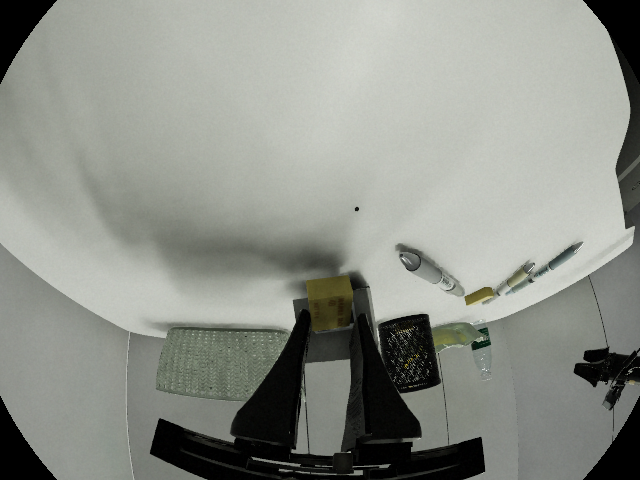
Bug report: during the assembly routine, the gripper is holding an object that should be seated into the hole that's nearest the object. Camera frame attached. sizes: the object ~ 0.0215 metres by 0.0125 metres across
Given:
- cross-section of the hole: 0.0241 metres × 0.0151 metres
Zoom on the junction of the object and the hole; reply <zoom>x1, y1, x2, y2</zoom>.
<zoom>270, 230, 410, 370</zoom>
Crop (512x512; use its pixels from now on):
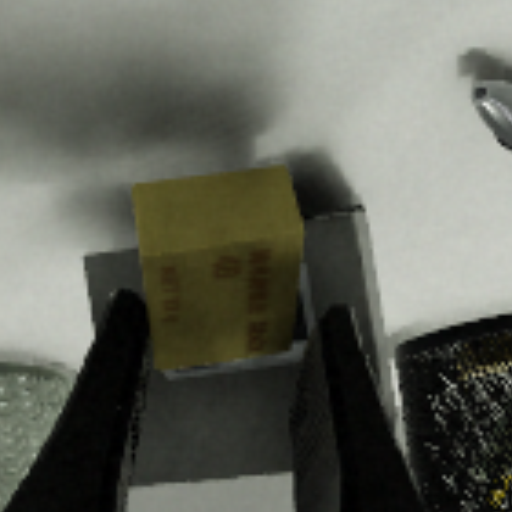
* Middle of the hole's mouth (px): (233, 321)
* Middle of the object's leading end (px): (218, 330)
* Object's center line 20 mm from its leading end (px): (217, 260)
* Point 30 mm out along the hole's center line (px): (191, 348)
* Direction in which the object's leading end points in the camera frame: [0.03, 0.75, 0.66]

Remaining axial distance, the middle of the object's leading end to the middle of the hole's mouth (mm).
Unclear from nearly end-on: roughly 3 to 19 mm. A look from the side would settle it.
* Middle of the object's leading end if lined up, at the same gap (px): (221, 329)
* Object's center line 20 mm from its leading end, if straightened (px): (187, 349)
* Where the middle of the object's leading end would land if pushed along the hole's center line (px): (230, 323)

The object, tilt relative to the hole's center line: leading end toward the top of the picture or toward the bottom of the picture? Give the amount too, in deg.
Down, 37°

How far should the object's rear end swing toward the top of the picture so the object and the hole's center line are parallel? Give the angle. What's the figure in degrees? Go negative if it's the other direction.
-37

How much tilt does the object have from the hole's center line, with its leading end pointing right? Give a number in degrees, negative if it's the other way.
-9

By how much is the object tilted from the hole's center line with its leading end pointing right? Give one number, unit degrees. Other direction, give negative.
-9

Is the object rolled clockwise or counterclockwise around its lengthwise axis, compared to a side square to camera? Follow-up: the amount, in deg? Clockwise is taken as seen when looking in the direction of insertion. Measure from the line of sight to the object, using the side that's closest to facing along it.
Counterclockwise, 9°

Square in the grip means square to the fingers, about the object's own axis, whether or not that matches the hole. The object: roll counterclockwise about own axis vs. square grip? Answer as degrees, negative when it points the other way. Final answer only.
12
